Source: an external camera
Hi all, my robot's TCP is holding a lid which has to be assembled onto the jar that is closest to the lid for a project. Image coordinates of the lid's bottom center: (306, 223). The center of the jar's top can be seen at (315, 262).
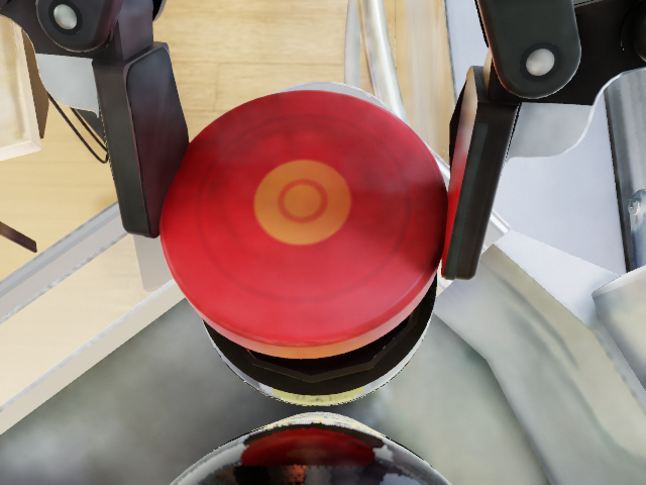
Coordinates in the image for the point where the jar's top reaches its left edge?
(199, 276)
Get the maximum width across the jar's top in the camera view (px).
231 px
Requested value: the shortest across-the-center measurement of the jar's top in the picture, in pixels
220 px
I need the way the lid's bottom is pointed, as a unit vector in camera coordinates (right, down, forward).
[0.04, 0.42, 0.90]
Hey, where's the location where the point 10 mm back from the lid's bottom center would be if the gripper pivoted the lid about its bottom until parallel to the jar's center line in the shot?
(304, 209)
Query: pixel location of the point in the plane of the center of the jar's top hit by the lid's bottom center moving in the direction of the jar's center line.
(307, 236)
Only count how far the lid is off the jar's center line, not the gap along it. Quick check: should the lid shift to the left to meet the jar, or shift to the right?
It should shift to the right.
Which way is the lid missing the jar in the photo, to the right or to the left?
It's missing it to the left.
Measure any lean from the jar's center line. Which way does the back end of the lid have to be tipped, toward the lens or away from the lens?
Toward the lens
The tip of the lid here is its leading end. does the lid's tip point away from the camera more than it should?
no
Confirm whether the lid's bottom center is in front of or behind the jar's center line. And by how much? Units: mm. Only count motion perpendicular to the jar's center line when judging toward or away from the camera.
behind, 7.1 mm
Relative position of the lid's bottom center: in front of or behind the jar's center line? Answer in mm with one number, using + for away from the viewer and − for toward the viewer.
7.1
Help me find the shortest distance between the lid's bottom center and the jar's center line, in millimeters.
7.1 mm
